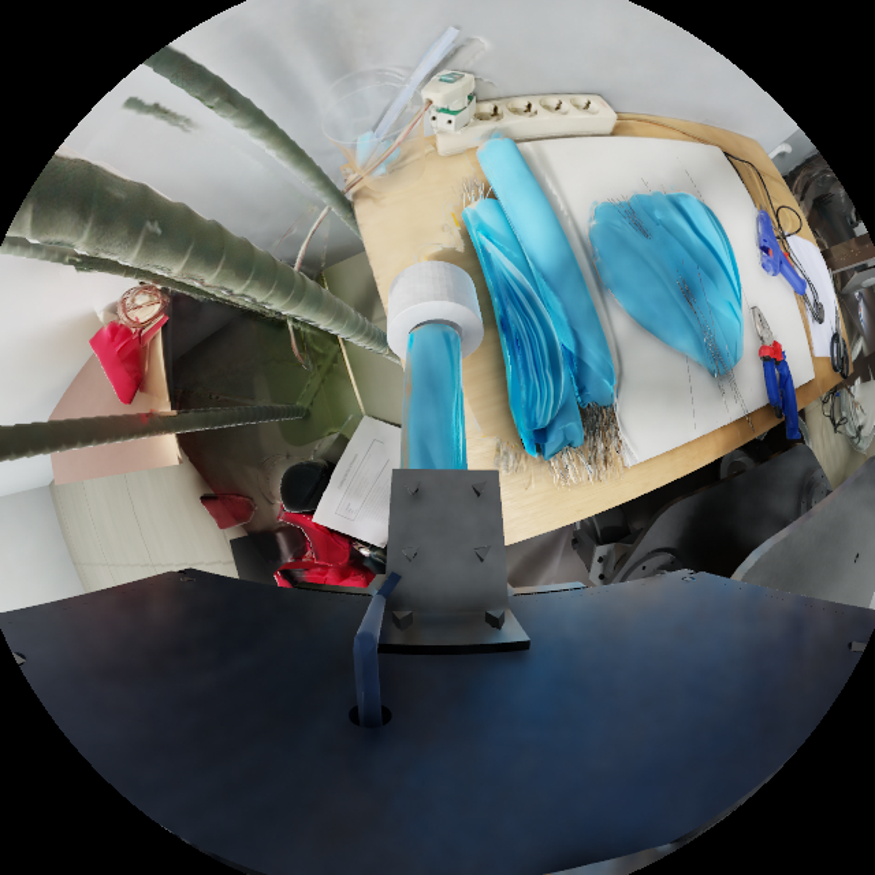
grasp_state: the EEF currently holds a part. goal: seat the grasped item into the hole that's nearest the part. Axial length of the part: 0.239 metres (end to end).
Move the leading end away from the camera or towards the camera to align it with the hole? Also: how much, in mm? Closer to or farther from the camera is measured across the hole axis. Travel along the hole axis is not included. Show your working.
Leading end at (433, 338), hole at (435, 337)
Gap along the axis ≈ 1.2 mm
Pushed straight in, it lands at (433, 337)
Its miss has a component of 0.1 px towards the camera
Scale that way ≈ 0.91 px/mm
Offset = 0.1 / 0.91 = 0.1 mm
=> 0.1 mm away
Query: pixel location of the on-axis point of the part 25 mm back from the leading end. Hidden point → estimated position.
(433, 366)
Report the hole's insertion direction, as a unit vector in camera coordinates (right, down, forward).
[-0.07, -0.91, 0.41]
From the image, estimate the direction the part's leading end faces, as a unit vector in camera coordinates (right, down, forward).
[-0.01, -0.92, 0.39]
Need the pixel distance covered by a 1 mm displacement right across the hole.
1.4
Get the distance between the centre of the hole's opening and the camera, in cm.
24.2 cm
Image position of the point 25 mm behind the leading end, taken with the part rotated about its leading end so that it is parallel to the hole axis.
(435, 365)
